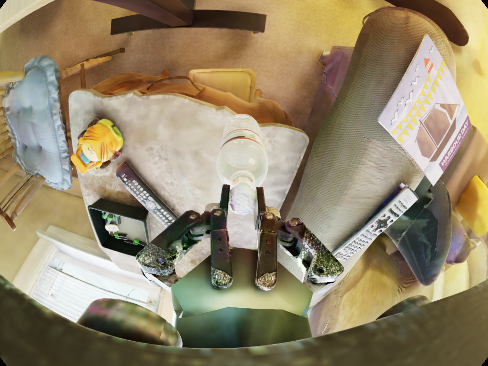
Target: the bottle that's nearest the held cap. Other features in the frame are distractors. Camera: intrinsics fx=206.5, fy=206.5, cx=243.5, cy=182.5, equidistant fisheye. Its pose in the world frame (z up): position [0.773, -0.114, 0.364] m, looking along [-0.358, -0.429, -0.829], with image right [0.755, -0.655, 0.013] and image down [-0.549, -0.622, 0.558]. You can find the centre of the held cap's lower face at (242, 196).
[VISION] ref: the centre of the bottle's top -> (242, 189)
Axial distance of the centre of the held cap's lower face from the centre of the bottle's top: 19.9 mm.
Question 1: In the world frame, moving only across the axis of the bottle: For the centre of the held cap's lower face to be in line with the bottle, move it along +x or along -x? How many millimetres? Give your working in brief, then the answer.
Move right ≈ 0.8 mm, along [0.76, -0.65, 0.00]
Move farther from the camera ≈ 5.9 mm, along [-0.65, -0.76, 0.00]
x: 0.8 × 0.76 + 5.9 × -0.65 = -3.2 mm
=> 3.2 mm -x
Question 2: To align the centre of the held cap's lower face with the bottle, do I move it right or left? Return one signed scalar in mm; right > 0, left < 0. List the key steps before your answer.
Leading end at (242, 196), bottle at (242, 189)
Gap along the axis ≈ 19.9 mm
Pushed straight on, it lands at (241, 184)
Its miss has a component of 0.8 px left
Scale that way ≈ 0.98 px/mm
Offset = 0.8 / 0.98 = 0.8 mm
=> 0.8
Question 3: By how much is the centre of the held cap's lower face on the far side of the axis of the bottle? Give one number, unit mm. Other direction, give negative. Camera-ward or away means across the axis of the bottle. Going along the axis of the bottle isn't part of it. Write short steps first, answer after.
Leading end at (242, 196), bottle at (242, 189)
Gap along the axis ≈ 19.9 mm
Pushed straight on, it lands at (241, 184)
Its miss has a component of 4.7 px closer to the camera
Scale that way ≈ 0.8 px/mm
Offset = 4.7 / 0.8 = 5.9 mm
=> -5.9
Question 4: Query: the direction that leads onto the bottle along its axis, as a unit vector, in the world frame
[0.00, 0.00, -1.00]
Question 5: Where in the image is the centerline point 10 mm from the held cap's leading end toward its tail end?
(242, 203)
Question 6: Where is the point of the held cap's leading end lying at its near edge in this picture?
(241, 185)
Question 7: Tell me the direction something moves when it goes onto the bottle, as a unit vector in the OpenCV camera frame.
[-0.01, -0.56, 0.83]
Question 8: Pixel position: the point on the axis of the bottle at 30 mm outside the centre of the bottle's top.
(242, 208)
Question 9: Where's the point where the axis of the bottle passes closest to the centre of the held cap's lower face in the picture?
(242, 201)
